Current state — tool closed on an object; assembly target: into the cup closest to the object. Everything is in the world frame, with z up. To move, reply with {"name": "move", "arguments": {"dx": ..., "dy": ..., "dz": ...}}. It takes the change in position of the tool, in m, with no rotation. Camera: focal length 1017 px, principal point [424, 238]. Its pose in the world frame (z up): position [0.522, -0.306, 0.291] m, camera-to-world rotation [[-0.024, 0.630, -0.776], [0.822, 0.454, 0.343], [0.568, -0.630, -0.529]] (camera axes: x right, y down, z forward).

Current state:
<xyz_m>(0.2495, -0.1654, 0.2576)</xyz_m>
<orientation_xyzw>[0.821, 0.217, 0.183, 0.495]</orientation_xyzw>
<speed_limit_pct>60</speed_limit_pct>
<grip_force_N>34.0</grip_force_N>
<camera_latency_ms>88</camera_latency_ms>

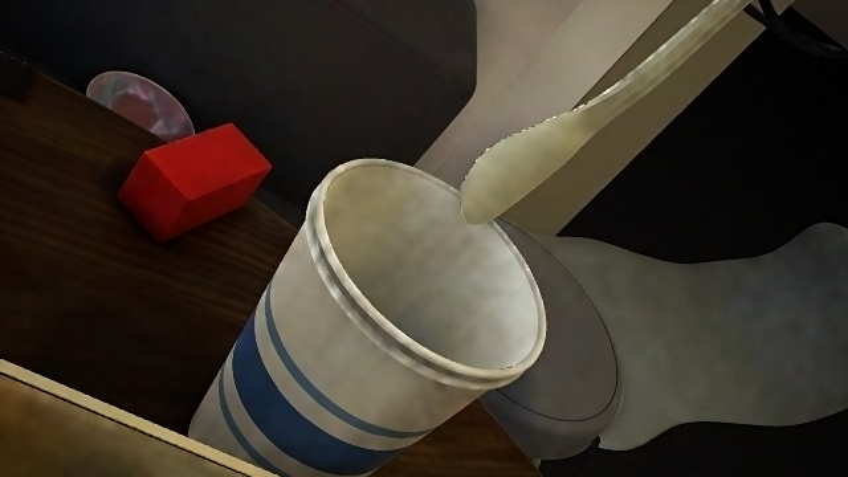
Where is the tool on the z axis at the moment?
0.2576 m
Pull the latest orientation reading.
[0.821, 0.217, 0.183, 0.495]
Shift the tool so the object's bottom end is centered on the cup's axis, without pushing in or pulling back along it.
{"name": "move", "arguments": {"dx": -0.0028, "dy": 0.0027, "dz": 0.0000}}
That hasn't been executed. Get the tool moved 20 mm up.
{"name": "move", "arguments": {"dx": 0.0000, "dy": 0.0000, "dz": 0.0200}}
